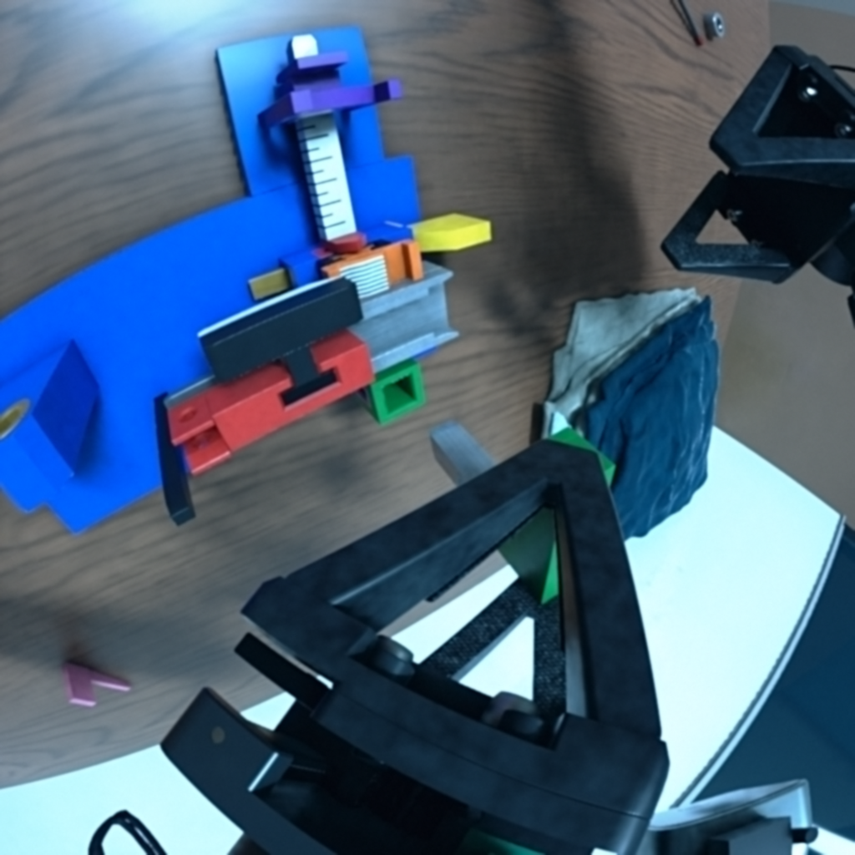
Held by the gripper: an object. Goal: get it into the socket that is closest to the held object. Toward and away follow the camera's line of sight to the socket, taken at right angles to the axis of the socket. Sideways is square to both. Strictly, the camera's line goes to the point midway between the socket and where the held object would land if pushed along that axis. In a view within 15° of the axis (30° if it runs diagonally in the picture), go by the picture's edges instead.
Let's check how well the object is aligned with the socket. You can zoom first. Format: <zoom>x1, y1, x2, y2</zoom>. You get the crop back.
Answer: <zoom>360, 330, 520, 490</zoom>
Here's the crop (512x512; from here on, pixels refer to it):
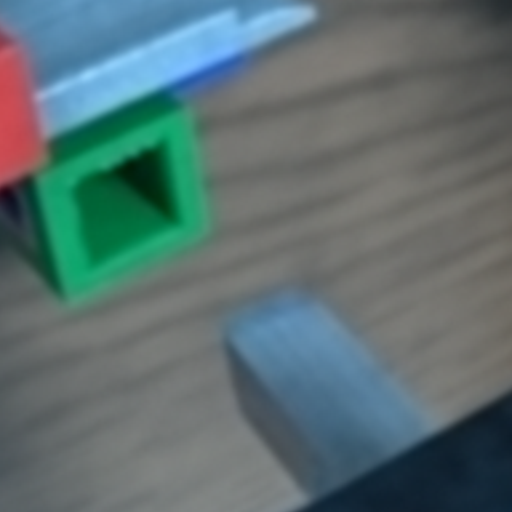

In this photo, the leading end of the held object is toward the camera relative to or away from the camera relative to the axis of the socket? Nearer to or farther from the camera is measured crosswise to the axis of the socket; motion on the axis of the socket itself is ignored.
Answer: Away

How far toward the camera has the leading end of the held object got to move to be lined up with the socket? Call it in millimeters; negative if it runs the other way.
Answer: 9.2

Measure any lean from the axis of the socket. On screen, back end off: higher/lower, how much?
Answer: Lower, 5°
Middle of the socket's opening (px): (127, 207)
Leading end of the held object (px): (258, 334)
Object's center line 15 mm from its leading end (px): (312, 397)
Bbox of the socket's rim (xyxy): [69, 140, 180, 273]
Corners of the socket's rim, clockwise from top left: (69, 186), (165, 140), (180, 227), (89, 273)
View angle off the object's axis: 47°
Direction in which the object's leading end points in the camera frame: [-0.46, -0.55, 0.70]
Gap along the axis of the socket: 27.4 mm
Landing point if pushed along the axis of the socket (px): (155, 242)
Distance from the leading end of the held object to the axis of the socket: 9.2 mm
